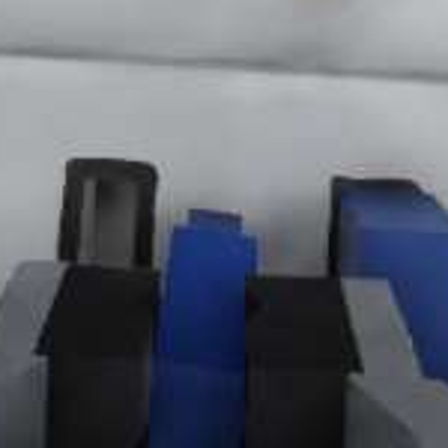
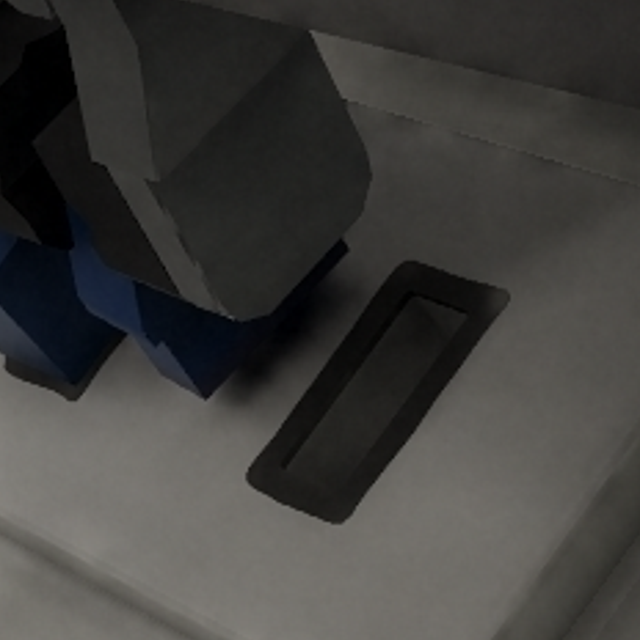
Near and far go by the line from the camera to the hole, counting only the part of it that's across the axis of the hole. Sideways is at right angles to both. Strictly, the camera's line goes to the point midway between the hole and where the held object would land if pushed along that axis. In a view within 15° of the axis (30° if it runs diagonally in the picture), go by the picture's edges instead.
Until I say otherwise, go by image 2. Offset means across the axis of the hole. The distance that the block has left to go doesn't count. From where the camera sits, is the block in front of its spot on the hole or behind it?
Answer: behind
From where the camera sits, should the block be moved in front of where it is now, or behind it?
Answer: in front
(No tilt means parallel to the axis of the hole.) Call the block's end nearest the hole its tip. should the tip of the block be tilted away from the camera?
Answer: yes
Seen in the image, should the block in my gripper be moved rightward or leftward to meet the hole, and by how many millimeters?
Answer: Rightward, 3.4 mm
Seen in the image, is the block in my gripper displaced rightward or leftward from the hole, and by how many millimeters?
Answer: Leftward, 3.4 mm
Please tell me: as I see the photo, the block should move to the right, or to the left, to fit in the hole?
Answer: To the right
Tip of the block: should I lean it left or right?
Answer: Right.
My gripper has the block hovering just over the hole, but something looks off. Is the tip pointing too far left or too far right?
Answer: Too far left.
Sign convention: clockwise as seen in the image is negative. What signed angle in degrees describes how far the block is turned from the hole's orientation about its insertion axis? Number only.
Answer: -5
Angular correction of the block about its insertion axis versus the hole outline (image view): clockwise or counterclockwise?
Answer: counterclockwise
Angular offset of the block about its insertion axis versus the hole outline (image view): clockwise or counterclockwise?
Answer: clockwise
